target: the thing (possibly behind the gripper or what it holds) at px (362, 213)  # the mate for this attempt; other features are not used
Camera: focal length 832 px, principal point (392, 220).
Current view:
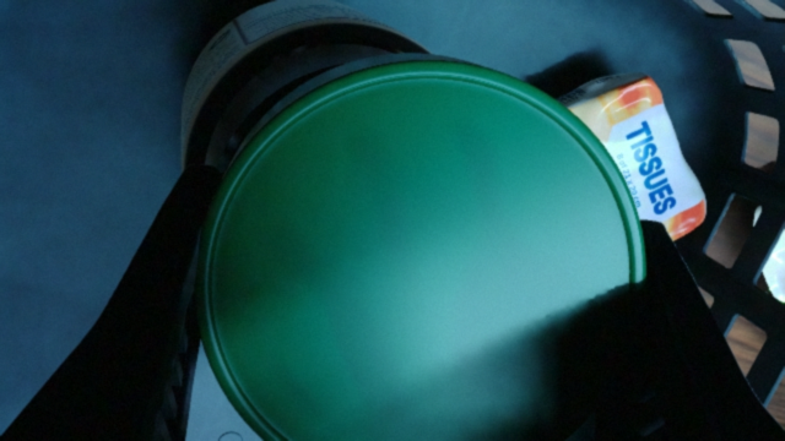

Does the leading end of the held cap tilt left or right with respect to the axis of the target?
right
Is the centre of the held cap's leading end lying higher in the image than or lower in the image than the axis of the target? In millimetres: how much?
higher, 0.1 mm
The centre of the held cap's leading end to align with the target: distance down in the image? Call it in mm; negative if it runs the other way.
+0.1
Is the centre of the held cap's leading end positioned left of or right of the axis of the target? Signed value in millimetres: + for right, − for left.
+3.7
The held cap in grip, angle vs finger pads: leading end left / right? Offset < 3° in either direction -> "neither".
neither
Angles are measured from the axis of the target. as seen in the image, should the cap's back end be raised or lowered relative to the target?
it should be lowered.
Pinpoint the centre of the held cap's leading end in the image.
(408, 252)
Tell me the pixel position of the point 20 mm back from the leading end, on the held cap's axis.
(422, 286)
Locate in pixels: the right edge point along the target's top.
(505, 200)
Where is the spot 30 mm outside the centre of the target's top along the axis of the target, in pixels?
(402, 276)
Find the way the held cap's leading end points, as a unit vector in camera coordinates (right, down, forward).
[-0.09, -0.22, 0.97]
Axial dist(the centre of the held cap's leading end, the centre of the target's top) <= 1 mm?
no
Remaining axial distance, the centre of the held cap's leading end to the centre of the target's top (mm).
20.8 mm
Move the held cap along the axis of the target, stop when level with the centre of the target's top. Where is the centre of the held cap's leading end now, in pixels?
(381, 211)
